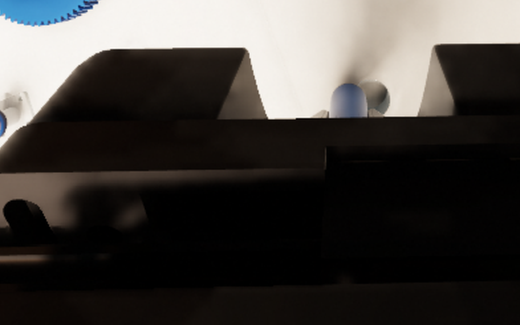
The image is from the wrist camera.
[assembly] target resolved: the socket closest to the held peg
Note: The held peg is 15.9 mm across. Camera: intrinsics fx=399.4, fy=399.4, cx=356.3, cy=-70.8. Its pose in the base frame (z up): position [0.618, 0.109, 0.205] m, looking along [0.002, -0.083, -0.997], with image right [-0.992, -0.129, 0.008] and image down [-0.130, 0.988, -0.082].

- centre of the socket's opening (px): [370, 99]
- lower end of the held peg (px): [348, 101]
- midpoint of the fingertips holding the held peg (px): [346, 119]
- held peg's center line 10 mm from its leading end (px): [348, 109]
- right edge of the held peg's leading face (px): [366, 100]
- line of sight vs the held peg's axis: 19 deg
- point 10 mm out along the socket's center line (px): [371, 107]
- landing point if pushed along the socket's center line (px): [348, 99]
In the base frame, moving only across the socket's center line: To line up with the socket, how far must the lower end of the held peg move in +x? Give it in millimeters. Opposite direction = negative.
-10
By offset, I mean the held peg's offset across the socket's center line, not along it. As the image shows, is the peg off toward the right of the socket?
No
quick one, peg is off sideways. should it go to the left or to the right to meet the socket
to the right
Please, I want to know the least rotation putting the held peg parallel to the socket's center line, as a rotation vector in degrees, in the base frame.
[1, 1, 0]
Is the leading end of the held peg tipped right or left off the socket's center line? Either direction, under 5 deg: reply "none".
none
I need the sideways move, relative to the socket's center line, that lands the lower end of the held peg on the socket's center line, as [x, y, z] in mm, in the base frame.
[-10.0, -1.3, 0.0]
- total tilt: 1 deg
